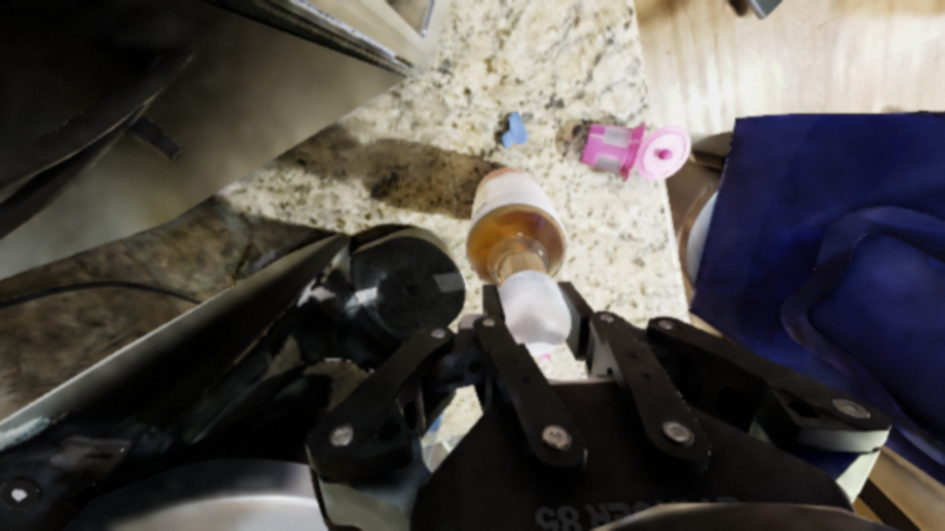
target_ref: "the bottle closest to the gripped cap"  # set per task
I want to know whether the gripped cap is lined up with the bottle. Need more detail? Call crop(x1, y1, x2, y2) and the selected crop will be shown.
crop(470, 220, 620, 370)
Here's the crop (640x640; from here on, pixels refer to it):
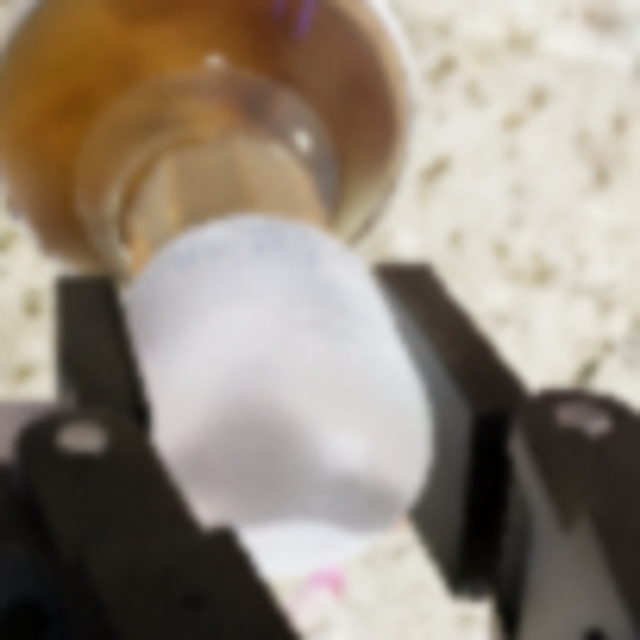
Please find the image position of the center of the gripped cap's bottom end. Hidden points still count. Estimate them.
(250, 340)
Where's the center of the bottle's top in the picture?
(242, 306)
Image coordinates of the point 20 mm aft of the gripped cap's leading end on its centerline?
(273, 432)
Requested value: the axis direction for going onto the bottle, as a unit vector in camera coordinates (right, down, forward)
[0.05, -0.42, 0.91]
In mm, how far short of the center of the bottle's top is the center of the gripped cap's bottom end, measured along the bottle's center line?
7 mm
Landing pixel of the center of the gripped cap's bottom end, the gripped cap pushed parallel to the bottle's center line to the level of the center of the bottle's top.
(244, 308)
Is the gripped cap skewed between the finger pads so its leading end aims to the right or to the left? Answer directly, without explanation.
right
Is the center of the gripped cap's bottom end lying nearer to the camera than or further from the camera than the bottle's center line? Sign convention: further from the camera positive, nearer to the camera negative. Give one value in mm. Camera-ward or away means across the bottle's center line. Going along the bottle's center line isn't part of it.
0
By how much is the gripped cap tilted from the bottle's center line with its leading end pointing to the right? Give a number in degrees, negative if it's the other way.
-1.6
